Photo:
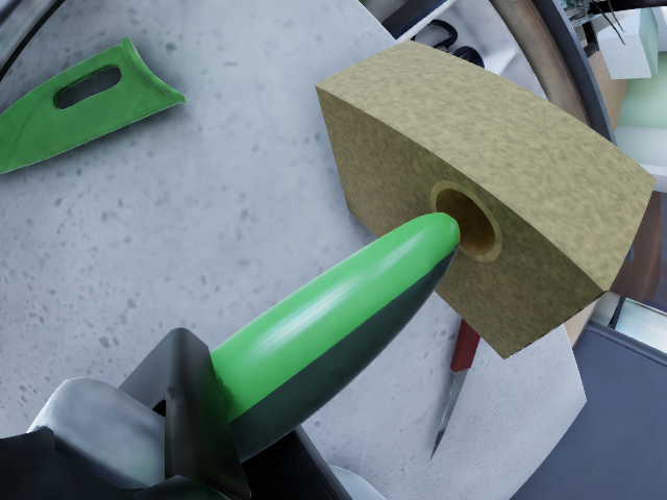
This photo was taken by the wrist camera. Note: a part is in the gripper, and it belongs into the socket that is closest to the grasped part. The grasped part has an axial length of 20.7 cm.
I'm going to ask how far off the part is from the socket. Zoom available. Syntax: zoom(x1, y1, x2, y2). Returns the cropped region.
zoom(230, 80, 550, 400)
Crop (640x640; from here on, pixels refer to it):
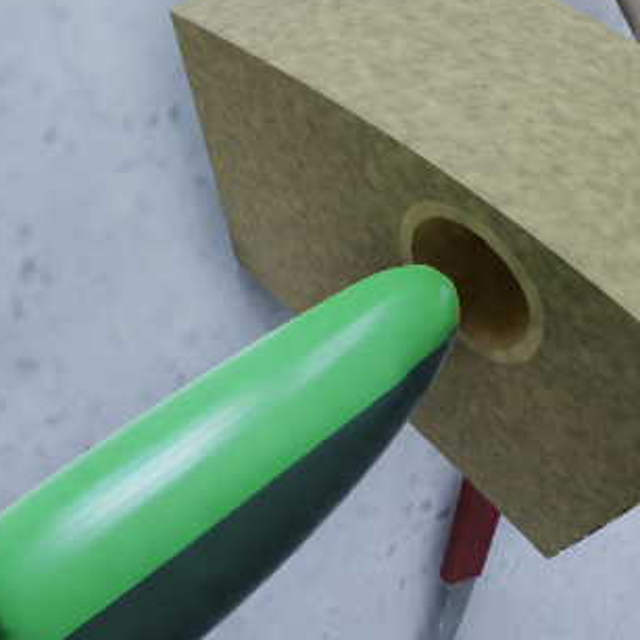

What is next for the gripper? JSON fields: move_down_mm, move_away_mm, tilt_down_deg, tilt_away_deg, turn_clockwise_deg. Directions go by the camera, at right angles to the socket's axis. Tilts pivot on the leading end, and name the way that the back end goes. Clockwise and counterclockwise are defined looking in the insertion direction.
{"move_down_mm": 1.9, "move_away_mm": 0.2, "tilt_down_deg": -2, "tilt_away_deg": -1, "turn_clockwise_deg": 0}

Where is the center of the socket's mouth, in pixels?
(467, 286)

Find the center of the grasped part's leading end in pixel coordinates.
(444, 281)

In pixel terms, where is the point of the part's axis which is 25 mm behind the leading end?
(256, 452)

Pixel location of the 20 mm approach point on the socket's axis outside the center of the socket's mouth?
(323, 414)

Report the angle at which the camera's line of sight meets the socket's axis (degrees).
59°

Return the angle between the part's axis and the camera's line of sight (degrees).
61°

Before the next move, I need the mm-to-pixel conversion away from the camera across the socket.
5.1

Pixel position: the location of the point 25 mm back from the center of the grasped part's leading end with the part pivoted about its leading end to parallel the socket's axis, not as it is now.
(252, 446)

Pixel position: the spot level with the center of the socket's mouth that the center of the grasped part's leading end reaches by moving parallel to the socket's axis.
(455, 271)
